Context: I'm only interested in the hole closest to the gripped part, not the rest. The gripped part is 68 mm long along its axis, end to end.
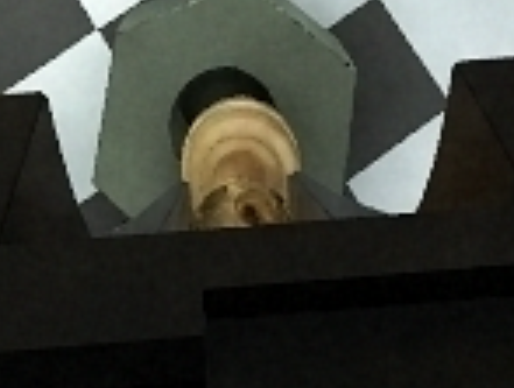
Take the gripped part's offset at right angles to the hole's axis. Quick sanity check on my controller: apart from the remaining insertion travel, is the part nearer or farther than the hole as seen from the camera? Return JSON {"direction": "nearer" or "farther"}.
{"direction": "farther"}
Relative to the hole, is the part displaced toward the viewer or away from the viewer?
Away from the viewer
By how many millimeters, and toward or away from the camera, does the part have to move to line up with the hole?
1.5 mm toward the camera.
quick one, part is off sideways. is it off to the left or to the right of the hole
to the right
